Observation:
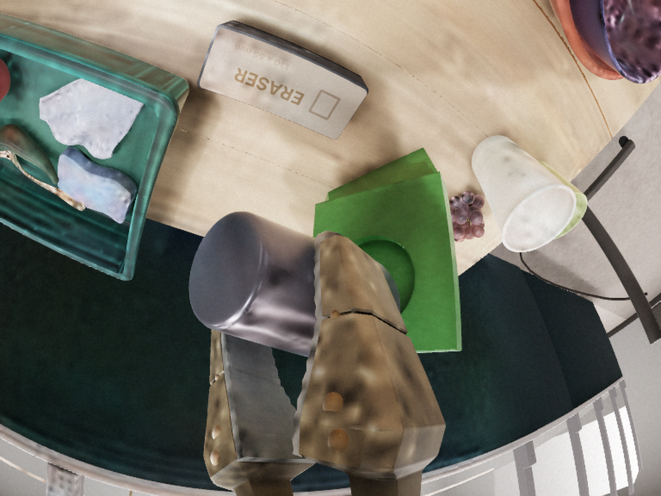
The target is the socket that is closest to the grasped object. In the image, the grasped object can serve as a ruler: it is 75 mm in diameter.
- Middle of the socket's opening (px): (367, 281)
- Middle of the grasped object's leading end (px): (346, 309)
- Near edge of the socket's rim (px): (410, 298)
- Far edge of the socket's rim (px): (330, 267)
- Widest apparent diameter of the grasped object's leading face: 111 px
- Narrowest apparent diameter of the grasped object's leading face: 97 px
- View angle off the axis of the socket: 29°
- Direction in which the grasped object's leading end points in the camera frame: [0.53, 0.32, 0.78]
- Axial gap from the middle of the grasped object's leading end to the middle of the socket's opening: 27.8 mm
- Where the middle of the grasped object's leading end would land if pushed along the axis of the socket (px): (365, 315)
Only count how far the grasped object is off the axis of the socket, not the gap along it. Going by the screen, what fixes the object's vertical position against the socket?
Bring it higher
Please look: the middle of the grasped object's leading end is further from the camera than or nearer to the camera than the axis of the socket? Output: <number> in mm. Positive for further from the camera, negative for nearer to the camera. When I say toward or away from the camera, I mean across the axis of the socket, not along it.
-10.0
